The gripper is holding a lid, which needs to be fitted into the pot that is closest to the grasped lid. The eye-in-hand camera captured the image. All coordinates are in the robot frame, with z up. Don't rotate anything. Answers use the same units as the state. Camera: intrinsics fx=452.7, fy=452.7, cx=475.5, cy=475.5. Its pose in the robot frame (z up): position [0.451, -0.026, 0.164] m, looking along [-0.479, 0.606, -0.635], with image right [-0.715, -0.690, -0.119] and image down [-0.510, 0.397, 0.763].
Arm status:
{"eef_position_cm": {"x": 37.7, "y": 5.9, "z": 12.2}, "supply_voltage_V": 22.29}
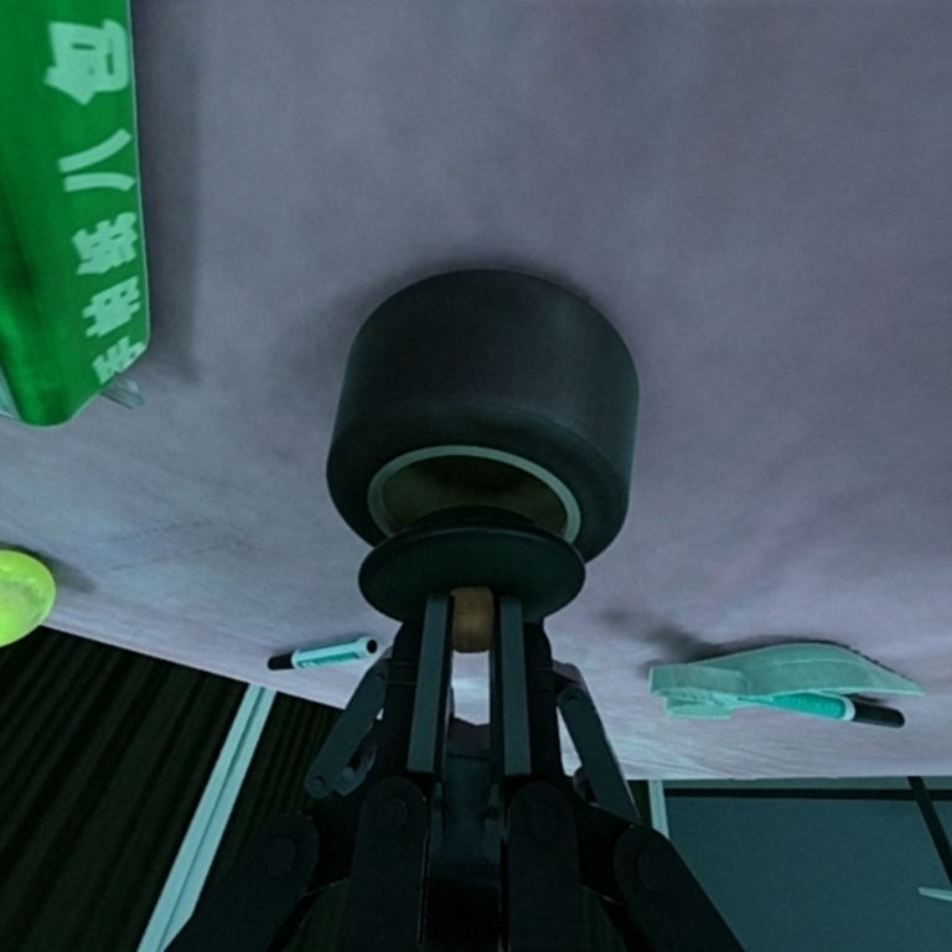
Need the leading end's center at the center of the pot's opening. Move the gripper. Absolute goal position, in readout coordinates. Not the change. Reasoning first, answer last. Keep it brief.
Now at {"x": 37.7, "y": 5.9, "z": 12.2}
Move by {"x": 0.5, "y": -0.4, "z": -0.5}
x: 37.7 + 0.5 = 38.2
y: 5.9 - 0.4 = 5.5
z: 12.2 - 0.5 = 11.7
=> {"x": 38.2, "y": 5.5, "z": 11.7}
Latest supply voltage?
22.29 V
